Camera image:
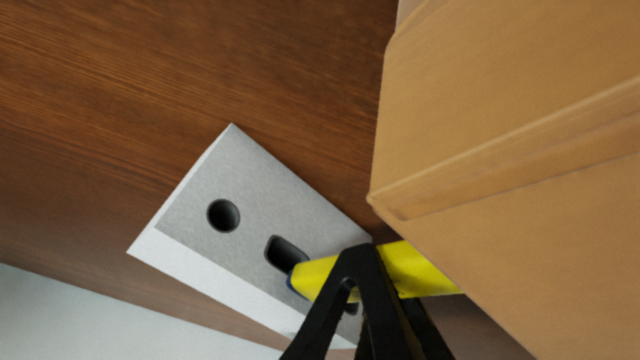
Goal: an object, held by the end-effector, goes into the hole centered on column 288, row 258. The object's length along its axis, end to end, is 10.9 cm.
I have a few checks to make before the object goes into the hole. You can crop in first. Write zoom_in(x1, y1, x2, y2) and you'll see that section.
zoom_in(200, 90, 470, 360)
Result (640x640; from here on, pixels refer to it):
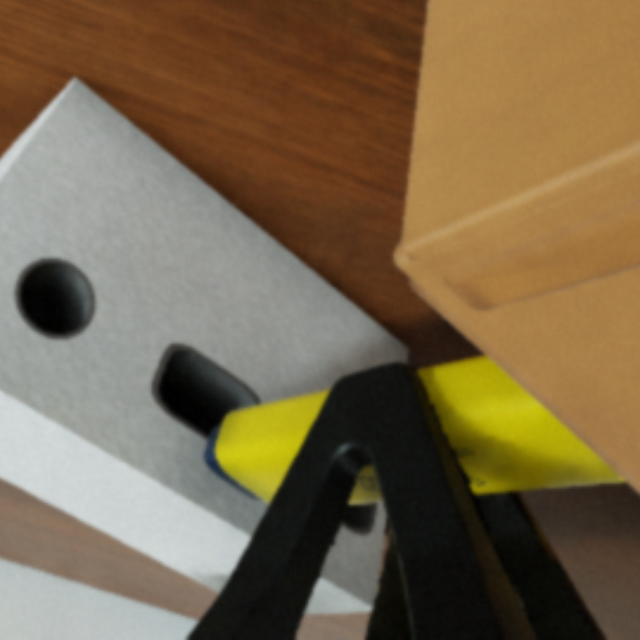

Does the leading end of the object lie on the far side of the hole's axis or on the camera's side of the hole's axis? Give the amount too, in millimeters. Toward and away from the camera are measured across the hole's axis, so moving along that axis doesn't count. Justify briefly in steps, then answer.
Leading end at [234, 464], hole at [210, 399]
Gap along the axis ≈ 4.6 mm
Pushed straight in, it lands at [220, 468]
Its miss has a component of 8.4 px towards the camera
Scale that way ≈ 3.72 px/mm
Offset = 8.4 / 3.72 = 2.3 mm
=> 2.3 mm to the camera's side

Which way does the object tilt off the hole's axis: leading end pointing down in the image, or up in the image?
Up

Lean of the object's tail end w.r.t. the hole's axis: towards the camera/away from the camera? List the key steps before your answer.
If it were straight, the object would be seen about 39° from end-on
It's seen about 45° from end-on
Its tail end leans 45 - 39 = 6° away from the camera, so its leading end points towards the camera
=> Away
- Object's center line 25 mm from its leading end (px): [329, 450]
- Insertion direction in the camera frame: [-0.67, 0.40, 0.63]
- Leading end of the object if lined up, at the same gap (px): [223, 394]
